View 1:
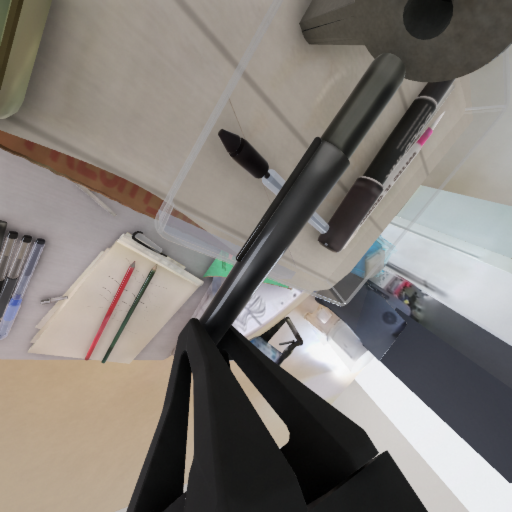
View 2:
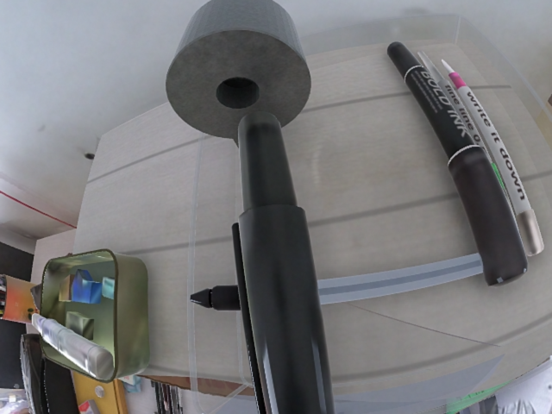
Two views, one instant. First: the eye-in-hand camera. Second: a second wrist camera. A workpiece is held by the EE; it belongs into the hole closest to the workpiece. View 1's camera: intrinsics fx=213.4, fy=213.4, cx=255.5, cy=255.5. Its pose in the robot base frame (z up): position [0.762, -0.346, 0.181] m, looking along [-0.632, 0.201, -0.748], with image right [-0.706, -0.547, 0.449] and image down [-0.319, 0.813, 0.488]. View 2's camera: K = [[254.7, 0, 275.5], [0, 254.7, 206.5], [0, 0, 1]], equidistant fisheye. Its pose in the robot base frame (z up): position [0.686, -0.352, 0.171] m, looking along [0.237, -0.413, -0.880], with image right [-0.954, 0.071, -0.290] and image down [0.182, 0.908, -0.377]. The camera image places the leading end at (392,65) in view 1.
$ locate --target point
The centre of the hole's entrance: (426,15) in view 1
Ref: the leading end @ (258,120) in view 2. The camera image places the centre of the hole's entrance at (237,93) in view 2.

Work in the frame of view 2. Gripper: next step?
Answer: Swing the workpiece's back end 4° left and 3° to the near side, pivoting on its leading end. Shift the workpiece 6.4 mm left and 3.4 mm to the near side. Then push it straight in.
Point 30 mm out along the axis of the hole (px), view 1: (360,111)
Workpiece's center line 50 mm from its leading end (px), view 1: (303,194)
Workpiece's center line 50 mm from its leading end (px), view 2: (281,287)
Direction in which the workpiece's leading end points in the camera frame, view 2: [-0.14, -0.92, 0.36]
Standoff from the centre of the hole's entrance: 9.6 mm
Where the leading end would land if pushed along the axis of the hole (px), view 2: (257,100)
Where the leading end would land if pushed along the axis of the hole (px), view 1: (411,36)
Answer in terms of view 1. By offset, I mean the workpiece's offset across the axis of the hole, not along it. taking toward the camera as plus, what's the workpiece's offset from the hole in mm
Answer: -7.2 mm
